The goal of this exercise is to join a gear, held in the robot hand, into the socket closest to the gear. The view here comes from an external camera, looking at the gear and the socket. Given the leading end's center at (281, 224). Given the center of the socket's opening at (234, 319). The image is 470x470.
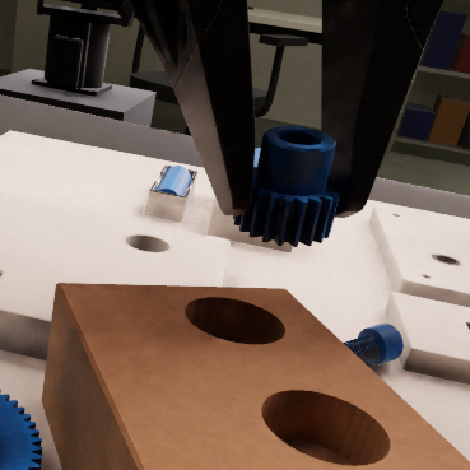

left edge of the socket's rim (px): (185, 307)
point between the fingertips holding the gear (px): (295, 214)
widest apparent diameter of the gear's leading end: 98 px
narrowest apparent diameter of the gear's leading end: 40 px
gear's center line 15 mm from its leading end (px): (294, 161)
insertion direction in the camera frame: [-0.13, 0.87, 0.47]
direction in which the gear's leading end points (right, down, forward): [-0.04, 0.82, 0.57]
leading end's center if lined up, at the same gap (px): (258, 225)
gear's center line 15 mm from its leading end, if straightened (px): (298, 160)
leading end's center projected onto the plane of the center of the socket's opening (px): (255, 316)
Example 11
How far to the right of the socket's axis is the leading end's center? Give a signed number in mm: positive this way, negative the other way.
5
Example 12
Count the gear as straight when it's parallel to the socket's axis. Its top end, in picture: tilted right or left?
left
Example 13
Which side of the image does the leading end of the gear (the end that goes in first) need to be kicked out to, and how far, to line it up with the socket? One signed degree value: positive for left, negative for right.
3°
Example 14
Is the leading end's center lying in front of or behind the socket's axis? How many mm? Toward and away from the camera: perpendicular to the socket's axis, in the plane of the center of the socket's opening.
behind, 5 mm
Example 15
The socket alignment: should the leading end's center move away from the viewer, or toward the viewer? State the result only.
toward
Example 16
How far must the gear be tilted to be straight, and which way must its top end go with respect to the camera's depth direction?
8 degrees, top end away from the camera
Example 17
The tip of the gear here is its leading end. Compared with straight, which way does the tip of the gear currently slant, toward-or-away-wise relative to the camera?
Away from the camera
